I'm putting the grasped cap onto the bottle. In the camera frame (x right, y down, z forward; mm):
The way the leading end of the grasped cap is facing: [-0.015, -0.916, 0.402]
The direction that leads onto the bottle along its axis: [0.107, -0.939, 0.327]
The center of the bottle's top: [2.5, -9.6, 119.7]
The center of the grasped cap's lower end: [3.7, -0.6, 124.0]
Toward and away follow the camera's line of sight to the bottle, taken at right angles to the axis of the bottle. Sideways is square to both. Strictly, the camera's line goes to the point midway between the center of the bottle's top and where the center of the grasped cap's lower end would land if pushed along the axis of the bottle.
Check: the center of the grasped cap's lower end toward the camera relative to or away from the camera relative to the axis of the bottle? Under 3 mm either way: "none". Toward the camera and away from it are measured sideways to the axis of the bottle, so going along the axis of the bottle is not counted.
Away
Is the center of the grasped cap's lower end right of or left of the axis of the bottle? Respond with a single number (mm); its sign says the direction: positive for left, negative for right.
-2
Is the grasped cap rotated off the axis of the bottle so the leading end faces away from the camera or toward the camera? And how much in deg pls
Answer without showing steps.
Away, 5°
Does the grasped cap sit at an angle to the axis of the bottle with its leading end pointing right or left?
Left
